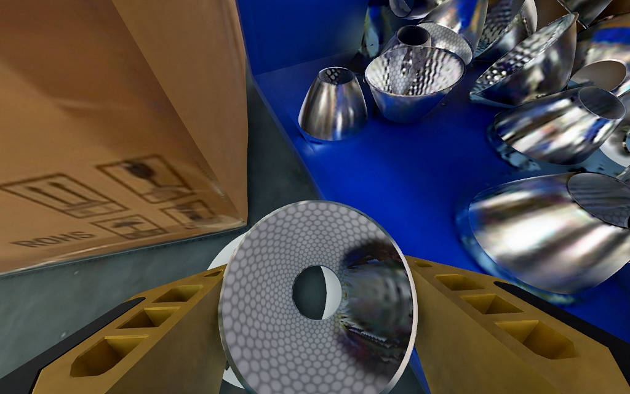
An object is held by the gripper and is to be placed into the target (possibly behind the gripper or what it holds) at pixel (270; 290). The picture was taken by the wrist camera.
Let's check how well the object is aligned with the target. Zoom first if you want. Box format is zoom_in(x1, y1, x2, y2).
zoom_in(110, 24, 480, 394)
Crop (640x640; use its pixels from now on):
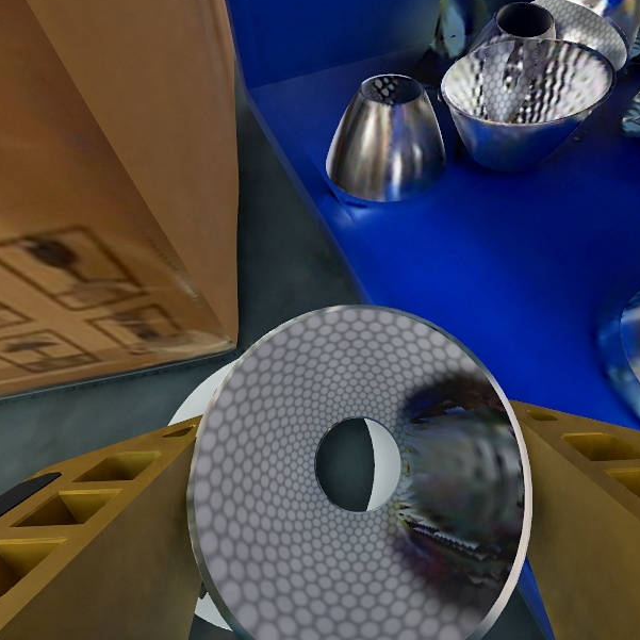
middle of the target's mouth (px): [276, 461]
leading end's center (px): [358, 462]
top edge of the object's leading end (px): [358, 411]
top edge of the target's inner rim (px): [287, 364]
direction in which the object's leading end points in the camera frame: [0.01, 0.47, 0.88]
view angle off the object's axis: 2°

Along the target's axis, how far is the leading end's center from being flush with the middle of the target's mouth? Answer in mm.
Unclear from nearly end-on: about 1 to 16 mm. A side view would help.
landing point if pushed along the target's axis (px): [358, 464]

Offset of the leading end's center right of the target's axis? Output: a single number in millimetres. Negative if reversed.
29.0

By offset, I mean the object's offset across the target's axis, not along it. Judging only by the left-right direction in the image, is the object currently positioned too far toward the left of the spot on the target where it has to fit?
No

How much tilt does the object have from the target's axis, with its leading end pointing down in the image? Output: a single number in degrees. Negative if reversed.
-5

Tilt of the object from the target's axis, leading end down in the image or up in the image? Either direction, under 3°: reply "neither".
up
